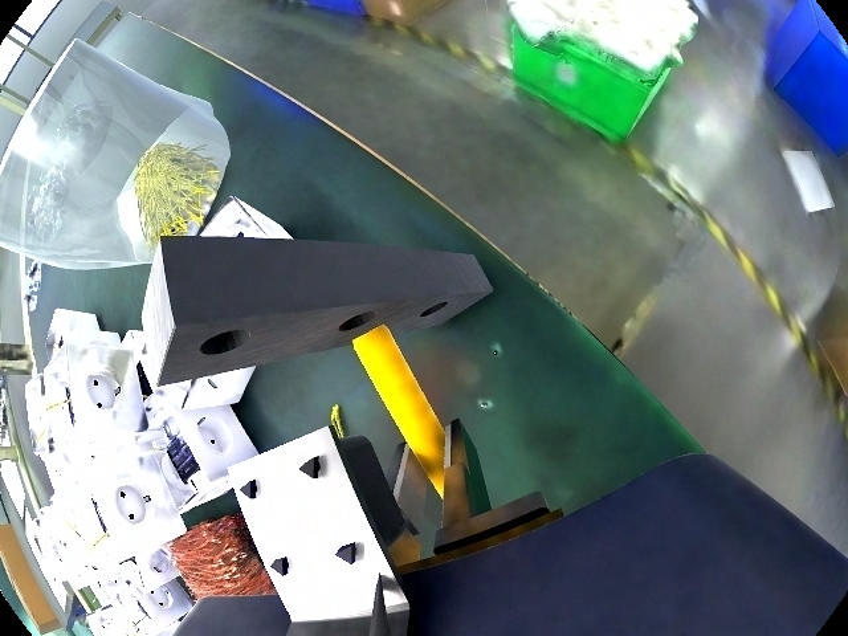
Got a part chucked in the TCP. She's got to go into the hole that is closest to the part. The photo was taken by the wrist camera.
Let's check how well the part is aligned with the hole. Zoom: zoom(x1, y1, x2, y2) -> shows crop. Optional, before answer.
zoom(270, 270, 500, 500)
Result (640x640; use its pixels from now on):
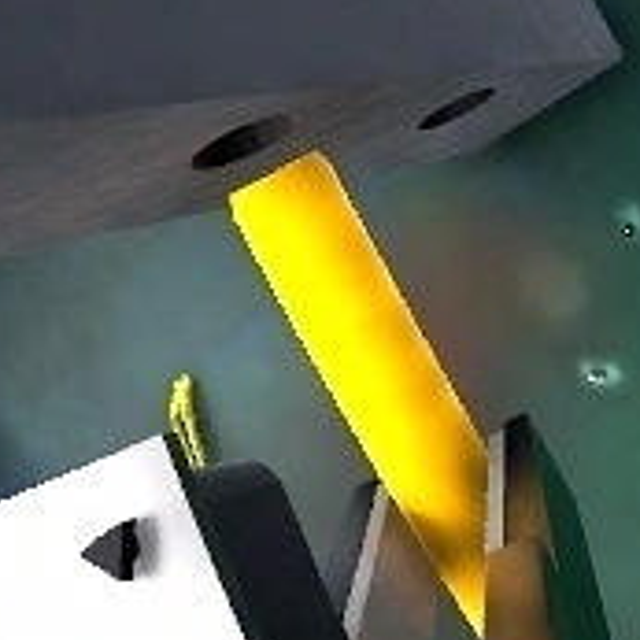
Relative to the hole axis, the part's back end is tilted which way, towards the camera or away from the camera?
away
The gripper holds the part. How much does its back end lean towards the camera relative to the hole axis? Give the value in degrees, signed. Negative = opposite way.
-13
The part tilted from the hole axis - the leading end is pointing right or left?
left
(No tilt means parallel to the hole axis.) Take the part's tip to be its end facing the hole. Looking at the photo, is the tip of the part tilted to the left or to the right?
To the left.
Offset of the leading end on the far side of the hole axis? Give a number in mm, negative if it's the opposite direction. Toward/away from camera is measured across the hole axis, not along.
0.2
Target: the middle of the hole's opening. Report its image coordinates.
(243, 142)
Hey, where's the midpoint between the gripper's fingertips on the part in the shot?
(465, 495)
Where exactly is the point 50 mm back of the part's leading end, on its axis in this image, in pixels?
(422, 443)
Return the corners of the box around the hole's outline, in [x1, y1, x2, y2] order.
[190, 114, 295, 169]
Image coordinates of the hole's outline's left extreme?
(190, 167)
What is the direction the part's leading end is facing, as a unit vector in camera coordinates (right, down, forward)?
[-0.47, -0.88, -0.04]
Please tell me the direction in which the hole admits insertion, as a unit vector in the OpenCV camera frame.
[-0.44, -0.88, 0.19]
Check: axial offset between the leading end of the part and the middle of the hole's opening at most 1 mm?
no
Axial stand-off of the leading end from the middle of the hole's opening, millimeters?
6.4 mm
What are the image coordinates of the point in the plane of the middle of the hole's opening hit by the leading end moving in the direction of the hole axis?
(256, 137)
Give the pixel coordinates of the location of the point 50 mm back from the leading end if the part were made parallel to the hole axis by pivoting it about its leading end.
(413, 465)
